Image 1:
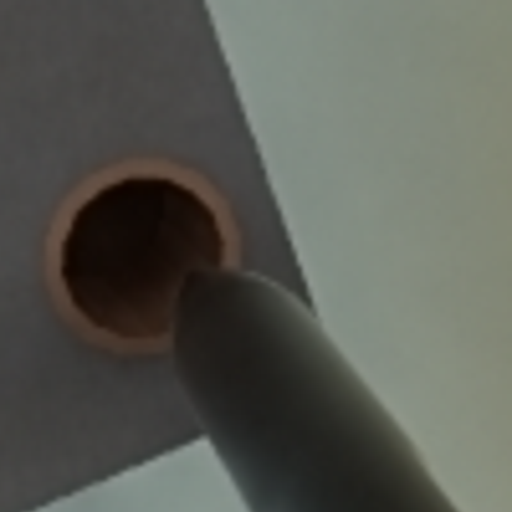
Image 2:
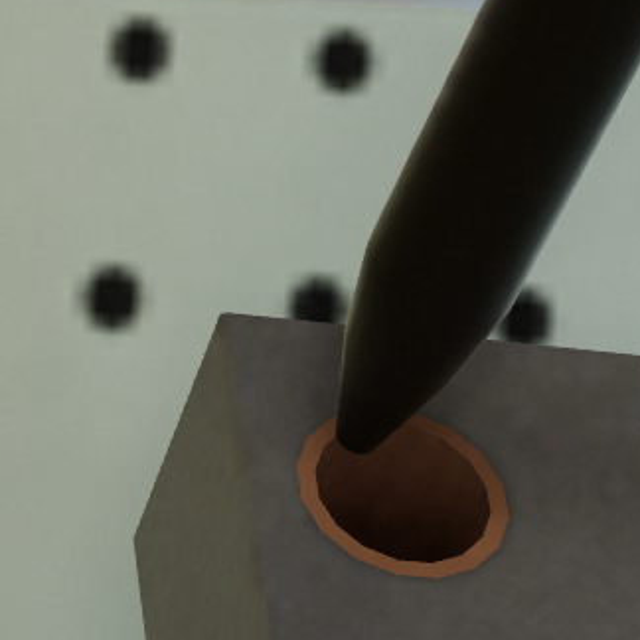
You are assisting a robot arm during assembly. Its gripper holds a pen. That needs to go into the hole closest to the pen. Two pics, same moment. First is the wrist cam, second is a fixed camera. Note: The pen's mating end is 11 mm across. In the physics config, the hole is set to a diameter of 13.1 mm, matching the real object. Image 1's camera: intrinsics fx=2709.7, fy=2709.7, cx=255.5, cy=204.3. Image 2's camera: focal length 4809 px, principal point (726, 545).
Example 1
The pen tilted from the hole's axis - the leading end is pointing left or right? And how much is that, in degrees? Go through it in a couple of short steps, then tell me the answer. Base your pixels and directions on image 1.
Leading end at (202, 286)
30 mm back along its center line: (285, 406)
If it were straight, that would be at (305, 384)
The difference has a component of 19.6 px left
At about 13.96 px/mm, that's 19.6 / 13.96 = 1.4 mm
Its tail end leans asin(1.4 / 30) = 3° that way, so its leading end points right
Answer: right, 3°

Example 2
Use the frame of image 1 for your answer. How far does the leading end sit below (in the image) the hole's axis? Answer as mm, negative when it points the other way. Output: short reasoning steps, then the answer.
Leading end at (202, 286), hole at (143, 257)
Gap along the axis ≈ 1.2 mm
Pushed straight in, it lands at (198, 282)
Its miss has a component of 28.3 px toward the bottom of the picture
Scale that way ≈ 12.21 px/mm
Offset = 28.3 / 12.21 = 2.3 mm
Answer: 2.3

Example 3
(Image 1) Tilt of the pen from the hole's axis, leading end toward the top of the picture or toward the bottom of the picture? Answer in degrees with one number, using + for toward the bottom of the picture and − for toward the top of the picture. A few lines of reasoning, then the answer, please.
Leading end at (202, 286)
30 mm back along its center line: (285, 406)
If it were straight, that would be at (305, 384)
The difference has a component of 20.7 px toward the bottom of the picture
At about 13.94 px/mm, that's 20.7 / 13.94 = 1.5 mm
Its tail end leans asin(1.5 / 30) = 3° that way, so its leading end points toward the top of the picture
Answer: -3
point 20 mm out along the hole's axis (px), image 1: (203, 317)
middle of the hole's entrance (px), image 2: (403, 491)
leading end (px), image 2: (356, 437)
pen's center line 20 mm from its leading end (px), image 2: (450, 248)
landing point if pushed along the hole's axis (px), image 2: (351, 448)
